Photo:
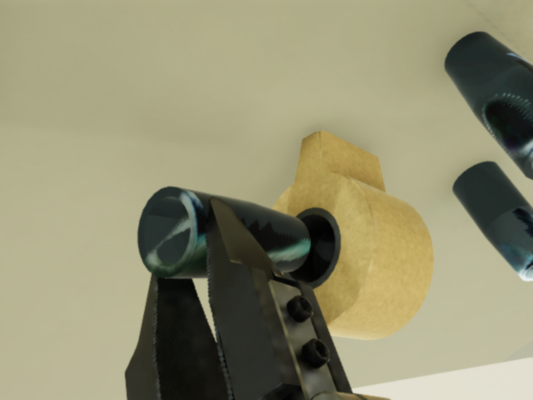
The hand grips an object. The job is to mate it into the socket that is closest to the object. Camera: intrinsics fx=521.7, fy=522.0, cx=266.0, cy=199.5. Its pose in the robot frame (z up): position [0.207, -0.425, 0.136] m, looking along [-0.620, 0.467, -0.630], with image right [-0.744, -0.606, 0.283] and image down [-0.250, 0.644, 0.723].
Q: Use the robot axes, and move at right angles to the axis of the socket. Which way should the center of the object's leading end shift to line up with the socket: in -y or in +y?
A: -y
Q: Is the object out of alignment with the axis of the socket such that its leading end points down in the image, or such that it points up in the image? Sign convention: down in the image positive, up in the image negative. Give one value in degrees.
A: -6
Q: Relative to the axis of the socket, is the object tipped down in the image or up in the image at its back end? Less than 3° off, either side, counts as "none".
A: down
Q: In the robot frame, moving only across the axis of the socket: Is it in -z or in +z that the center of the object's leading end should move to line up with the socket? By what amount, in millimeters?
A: 1.5 mm +z
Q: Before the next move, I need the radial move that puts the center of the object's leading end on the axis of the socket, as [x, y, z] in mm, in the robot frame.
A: [0.0, -1.9, 1.5]
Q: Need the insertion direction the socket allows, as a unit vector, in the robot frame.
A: [-1.00, 0.00, 0.00]
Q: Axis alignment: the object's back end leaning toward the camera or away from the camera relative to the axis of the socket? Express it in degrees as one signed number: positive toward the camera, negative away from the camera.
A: 11
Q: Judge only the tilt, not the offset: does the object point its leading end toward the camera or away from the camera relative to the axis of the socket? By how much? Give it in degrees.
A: 11° away
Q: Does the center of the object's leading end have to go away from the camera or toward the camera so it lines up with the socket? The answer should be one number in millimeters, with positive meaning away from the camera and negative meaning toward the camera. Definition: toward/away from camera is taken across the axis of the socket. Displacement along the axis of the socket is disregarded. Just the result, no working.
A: -2.4
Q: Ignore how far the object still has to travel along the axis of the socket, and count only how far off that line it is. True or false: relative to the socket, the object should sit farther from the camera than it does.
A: False
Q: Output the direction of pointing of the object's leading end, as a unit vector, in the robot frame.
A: [-0.98, 0.05, -0.22]
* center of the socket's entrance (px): (308, 248)
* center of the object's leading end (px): (287, 243)
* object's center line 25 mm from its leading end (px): (236, 238)
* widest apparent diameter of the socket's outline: 70 px
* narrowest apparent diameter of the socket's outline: 49 px
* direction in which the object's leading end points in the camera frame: [0.63, 0.12, 0.77]
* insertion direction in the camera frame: [0.74, 0.25, 0.62]
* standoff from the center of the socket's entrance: 7.8 mm
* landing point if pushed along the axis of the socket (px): (303, 248)
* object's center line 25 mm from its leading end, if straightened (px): (228, 227)
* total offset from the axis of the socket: 2.5 mm
